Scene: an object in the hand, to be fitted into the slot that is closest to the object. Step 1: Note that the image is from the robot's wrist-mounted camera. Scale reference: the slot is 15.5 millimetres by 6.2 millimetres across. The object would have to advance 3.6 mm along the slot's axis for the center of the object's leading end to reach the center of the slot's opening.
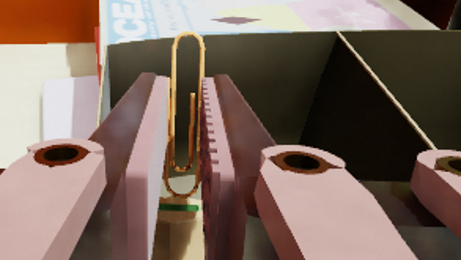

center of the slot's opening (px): (172, 207)
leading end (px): (181, 198)
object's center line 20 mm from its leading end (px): (183, 130)
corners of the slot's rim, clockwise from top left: (148, 203), (198, 205), (198, 211), (145, 209)
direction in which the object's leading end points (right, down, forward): [-0.02, 0.98, 0.19]
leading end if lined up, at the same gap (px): (172, 195)
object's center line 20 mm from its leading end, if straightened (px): (182, 129)

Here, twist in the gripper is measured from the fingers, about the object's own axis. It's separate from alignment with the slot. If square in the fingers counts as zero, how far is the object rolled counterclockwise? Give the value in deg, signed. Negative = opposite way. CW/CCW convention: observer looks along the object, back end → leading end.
-5

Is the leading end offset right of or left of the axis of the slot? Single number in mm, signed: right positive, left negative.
2

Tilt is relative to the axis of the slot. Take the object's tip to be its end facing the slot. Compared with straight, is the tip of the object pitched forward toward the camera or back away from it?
The tip is pitched back away from the camera.

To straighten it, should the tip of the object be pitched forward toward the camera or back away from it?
The tip should be pitched forward toward the camera.
